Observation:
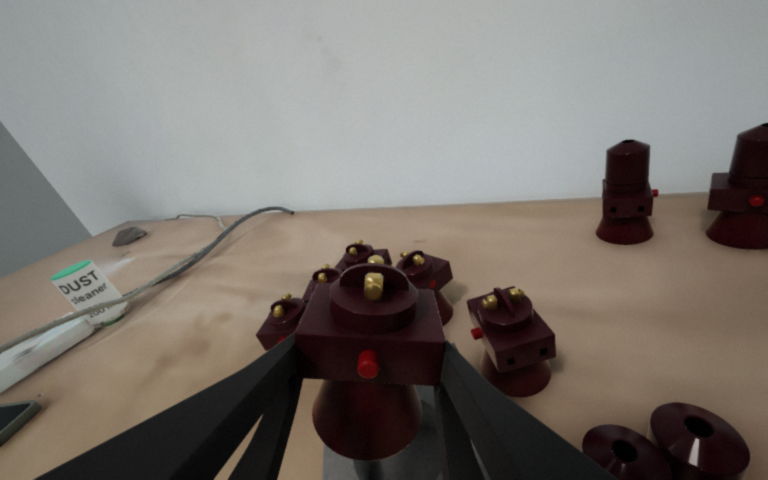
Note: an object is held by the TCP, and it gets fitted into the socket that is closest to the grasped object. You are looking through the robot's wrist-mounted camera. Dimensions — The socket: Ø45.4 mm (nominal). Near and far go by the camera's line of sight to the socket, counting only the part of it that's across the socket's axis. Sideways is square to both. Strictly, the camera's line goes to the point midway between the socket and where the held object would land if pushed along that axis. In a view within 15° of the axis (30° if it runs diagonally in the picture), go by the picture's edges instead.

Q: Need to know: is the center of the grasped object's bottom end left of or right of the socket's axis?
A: left
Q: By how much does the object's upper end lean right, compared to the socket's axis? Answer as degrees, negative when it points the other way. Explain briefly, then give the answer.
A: Bottom at (367, 407)
50 mm back along its center line: (373, 300)
If it were straight, that would be at (322, 314)
The difference has a component of 52.7 px right
At about 2.95 px/mm, that's 52.7 / 2.95 = 17.9 mm
Its upper end leans asin(17.9 / 50) = 21° that way, so its bottom points left
Answer: 21
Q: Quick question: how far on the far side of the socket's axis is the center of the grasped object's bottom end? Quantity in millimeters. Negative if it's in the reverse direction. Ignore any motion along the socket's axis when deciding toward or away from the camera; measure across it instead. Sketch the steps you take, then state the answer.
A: Bottom at (367, 407), socket at (399, 441)
Gap along the axis ≈ 33.8 mm
Pushed straight in, it lands at (390, 453)
Its miss has a component of 5.3 px towards the camera
Scale that way ≈ 2.13 px/mm
Offset = 5.3 / 2.13 = 2.5 mm
Answer: -2.5
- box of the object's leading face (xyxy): [312, 367, 422, 462]
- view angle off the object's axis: 42°
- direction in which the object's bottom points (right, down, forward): [-0.06, 0.94, 0.35]
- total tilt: 21°
